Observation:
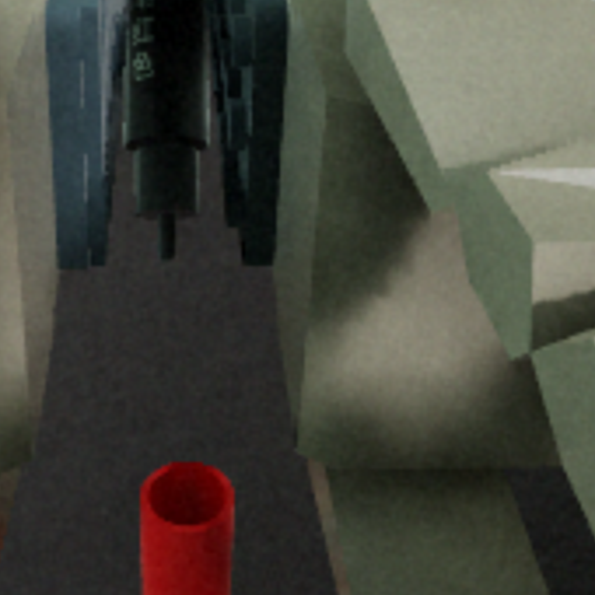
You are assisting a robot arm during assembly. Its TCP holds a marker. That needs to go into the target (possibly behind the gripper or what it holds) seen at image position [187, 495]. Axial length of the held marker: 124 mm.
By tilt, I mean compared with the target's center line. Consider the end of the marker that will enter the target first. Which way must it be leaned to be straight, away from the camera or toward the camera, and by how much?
Away from the camera, 33.2°

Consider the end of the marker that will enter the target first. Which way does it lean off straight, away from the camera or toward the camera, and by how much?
Toward the camera, 33.2°

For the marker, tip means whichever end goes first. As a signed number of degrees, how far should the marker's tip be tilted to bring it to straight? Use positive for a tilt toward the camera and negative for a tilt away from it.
-33.2°

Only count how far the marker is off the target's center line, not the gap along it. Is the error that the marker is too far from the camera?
Yes

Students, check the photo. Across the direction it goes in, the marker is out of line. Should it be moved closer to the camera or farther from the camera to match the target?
Closer

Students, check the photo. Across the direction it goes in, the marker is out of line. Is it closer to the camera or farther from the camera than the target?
Farther

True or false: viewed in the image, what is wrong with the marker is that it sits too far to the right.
False

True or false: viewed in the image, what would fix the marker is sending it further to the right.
True

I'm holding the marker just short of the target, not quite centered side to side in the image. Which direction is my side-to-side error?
Leftward.
